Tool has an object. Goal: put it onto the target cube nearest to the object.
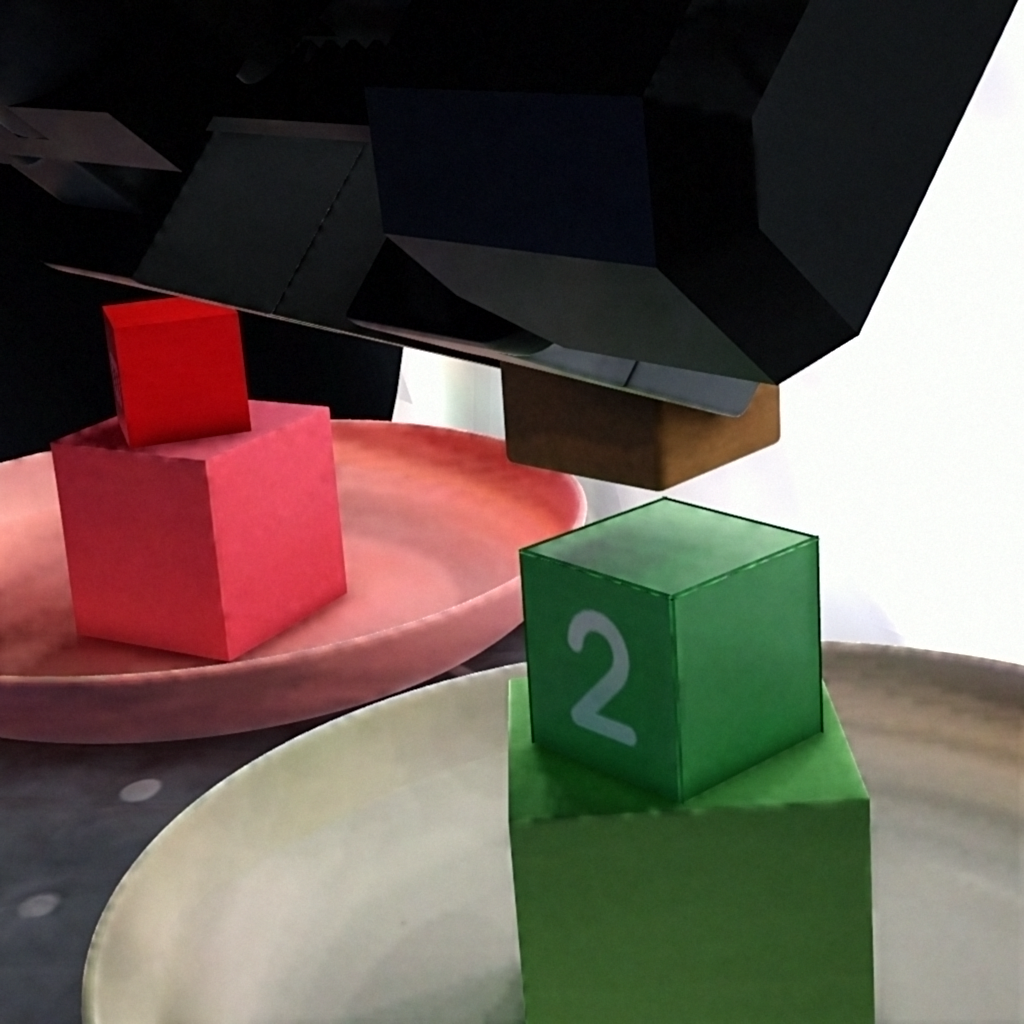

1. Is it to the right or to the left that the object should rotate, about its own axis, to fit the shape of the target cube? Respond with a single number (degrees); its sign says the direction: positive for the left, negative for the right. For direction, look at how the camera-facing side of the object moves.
+6

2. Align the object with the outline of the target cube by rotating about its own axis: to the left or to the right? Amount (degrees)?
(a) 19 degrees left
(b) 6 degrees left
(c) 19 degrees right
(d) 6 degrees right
b

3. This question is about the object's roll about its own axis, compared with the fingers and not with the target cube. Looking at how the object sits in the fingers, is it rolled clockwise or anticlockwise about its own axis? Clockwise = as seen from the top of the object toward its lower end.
anticlockwise

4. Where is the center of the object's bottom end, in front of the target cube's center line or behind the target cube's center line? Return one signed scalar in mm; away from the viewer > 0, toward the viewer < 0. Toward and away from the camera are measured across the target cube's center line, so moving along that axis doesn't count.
+9
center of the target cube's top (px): [667, 544]
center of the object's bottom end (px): [644, 454]
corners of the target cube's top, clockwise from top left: [514, 551], [664, 497], [823, 537], [671, 599]
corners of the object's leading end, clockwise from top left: [502, 464], [629, 417], [785, 443], [661, 496]
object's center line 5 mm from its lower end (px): [642, 420]
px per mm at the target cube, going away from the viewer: 2.3
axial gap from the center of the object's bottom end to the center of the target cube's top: 11 mm
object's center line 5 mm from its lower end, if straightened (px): [642, 420]
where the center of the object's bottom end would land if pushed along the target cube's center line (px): [647, 526]
